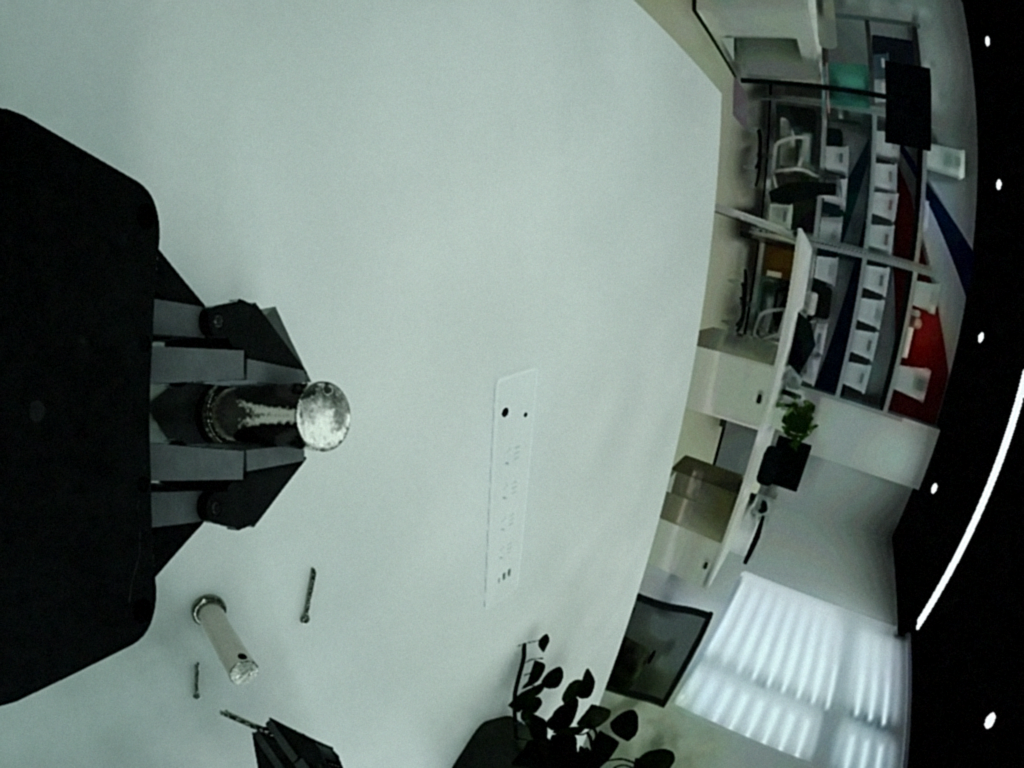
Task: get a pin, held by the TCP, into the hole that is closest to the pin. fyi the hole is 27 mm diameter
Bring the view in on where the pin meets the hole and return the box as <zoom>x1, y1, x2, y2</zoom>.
<zoom>150, 280, 400, 530</zoom>
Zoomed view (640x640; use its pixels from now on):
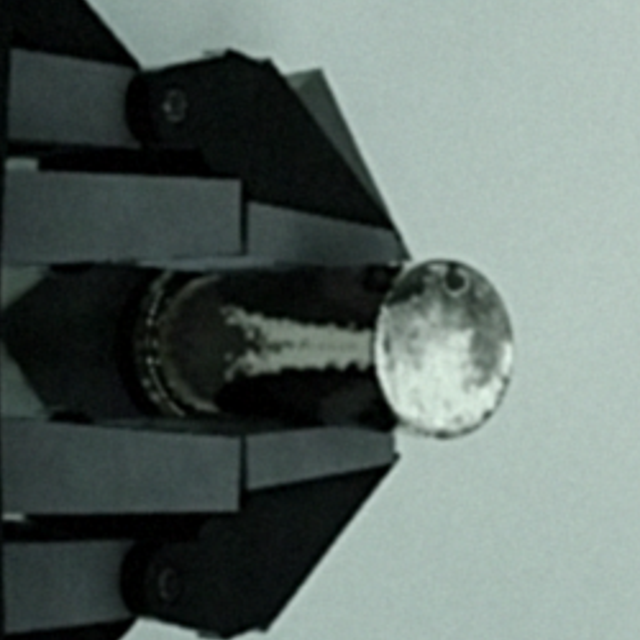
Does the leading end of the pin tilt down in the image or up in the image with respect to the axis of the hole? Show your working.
Leading end at (203, 342)
50 mm back along its center line: (376, 347)
If it were straight, that would be at (396, 372)
The difference has a component of 21.2 px up in the image
At about 8.42 px/mm, that's 21.2 / 8.42 = 2.5 mm
Its rear end leans asin(2.5 / 50) = 3° that way, so its leading end points down in the image
Answer: Down
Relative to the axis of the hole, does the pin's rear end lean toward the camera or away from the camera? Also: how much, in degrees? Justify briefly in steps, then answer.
Leading end at (203, 342)
50 mm back along its center line: (376, 347)
If it were straight, that would be at (396, 372)
The difference has a component of 22.0 px toward the camera
At about 6.51 px/mm, that's 22.0 / 6.51 = 3.4 mm
Its rear end leans asin(3.4 / 50) = 4° that way, so its leading end points away from the camera
Answer: Toward, 4°
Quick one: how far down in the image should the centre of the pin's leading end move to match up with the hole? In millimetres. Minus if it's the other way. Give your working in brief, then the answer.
Leading end at (203, 342), hole at (193, 343)
Gap along the axis ≈ 1.6 mm
Pushed straight in, it lands at (198, 342)
Its miss has a component of 2.8 px up in the image
Scale that way ≈ 6.66 px/mm
Offset = 2.8 / 6.66 = 0.4 mm
Answer: +0.4
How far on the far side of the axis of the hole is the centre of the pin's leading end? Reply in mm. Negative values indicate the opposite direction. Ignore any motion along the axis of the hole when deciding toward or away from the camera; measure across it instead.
+1.0
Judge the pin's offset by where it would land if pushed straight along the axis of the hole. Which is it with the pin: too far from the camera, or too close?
Too far from the camera, 1.0 mm.
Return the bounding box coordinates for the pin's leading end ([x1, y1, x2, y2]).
[128, 257, 274, 428]
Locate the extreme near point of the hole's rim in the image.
(116, 331)
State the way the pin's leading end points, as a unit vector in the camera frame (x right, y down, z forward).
[-0.86, 0.04, 0.51]
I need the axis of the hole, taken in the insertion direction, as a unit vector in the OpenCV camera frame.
[-0.89, -0.03, 0.46]
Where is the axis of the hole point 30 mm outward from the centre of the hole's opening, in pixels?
(294, 360)
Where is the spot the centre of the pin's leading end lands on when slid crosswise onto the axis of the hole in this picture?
(197, 344)
